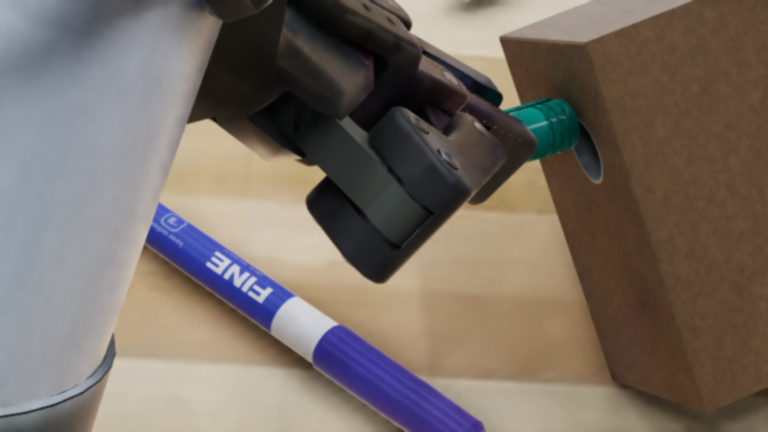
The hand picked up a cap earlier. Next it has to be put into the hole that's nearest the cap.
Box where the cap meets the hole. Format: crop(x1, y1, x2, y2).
crop(470, 0, 670, 200)
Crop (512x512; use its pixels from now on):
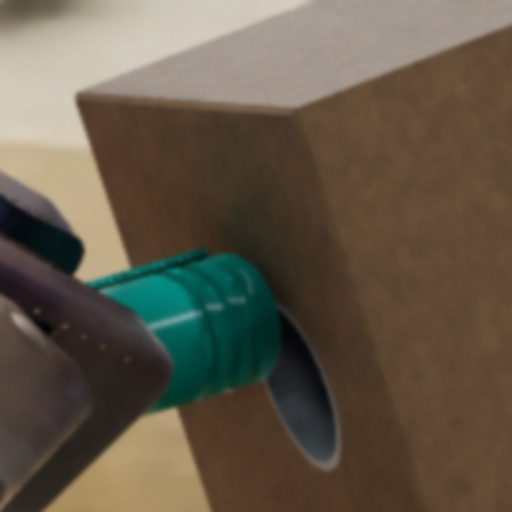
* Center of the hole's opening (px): (291, 375)
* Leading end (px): (241, 310)
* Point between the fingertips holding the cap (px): (41, 368)
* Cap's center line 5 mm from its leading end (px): (196, 324)
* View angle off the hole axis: 71°
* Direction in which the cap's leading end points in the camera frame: [0.84, -0.27, 0.47]
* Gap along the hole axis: 0.0016 m
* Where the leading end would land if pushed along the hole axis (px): (256, 303)
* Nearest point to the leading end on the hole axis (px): (275, 381)
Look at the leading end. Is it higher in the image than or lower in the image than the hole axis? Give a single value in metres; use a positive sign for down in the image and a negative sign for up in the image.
-0.0072
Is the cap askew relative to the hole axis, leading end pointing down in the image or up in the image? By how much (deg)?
3° down
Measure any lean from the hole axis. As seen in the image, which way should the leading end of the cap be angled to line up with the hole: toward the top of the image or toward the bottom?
top
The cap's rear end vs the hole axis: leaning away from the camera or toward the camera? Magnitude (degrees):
13° toward
